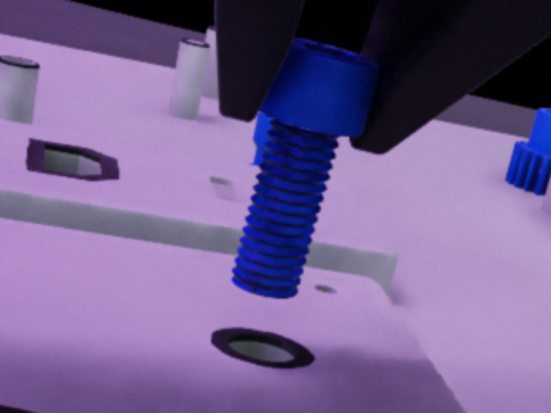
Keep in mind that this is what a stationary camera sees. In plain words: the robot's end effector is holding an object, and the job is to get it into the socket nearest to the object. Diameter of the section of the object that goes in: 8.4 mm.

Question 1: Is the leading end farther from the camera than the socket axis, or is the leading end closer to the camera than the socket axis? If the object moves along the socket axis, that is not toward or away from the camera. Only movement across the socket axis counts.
closer
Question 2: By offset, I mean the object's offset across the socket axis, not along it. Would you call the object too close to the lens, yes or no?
Yes
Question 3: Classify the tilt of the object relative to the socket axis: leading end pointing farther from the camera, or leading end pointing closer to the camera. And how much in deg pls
1° closer
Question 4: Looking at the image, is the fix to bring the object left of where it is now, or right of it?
The fix is to bring it right.
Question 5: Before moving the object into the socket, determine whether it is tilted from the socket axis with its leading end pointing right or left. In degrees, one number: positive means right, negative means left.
-2
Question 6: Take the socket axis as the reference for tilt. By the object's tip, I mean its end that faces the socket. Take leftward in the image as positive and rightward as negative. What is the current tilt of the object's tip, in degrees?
2°
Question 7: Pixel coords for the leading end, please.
(263, 286)
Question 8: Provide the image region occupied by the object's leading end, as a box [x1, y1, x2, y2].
[229, 274, 297, 299]
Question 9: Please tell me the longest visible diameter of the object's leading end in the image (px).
69
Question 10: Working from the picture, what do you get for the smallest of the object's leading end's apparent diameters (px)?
20
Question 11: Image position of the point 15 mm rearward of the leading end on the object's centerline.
(292, 163)
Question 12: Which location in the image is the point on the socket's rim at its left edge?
(226, 340)
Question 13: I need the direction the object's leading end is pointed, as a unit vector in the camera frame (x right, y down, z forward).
[-0.25, 0.90, 0.37]
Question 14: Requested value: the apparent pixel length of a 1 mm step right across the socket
8.1
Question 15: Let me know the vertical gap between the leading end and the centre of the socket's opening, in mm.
8.5
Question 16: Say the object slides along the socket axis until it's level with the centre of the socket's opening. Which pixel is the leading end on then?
(249, 352)
